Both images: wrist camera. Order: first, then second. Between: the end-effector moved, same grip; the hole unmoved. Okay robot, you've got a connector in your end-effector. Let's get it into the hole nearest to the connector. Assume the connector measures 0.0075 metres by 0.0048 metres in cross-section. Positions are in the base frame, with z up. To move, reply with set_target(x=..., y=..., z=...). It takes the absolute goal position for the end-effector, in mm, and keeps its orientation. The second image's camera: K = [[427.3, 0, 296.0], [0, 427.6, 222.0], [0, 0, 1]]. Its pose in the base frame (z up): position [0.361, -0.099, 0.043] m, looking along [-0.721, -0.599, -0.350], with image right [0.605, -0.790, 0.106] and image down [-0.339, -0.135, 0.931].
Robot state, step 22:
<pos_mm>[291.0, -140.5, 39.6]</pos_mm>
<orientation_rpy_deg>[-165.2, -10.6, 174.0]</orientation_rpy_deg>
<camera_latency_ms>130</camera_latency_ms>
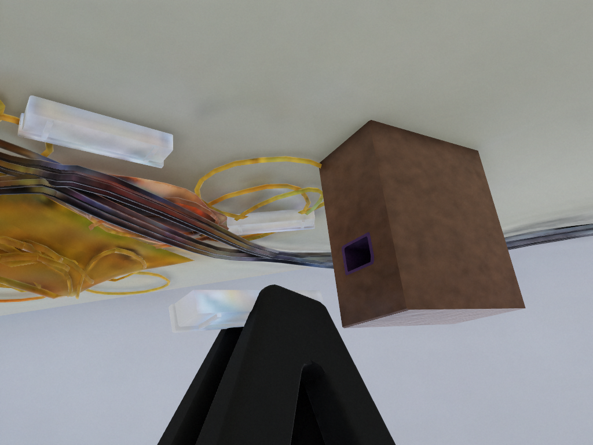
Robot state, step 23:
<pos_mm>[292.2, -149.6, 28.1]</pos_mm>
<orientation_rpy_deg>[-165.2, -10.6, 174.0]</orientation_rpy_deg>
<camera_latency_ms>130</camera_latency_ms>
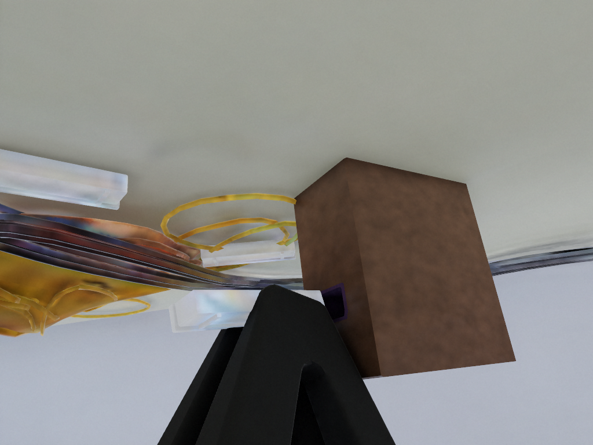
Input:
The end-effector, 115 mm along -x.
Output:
set_target(x=177.2, y=-149.6, z=28.1)

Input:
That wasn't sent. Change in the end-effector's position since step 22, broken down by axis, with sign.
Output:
[1.2, -9.1, -11.5]

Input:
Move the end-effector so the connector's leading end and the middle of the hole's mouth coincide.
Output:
set_target(x=296.8, y=-150.4, z=28.7)
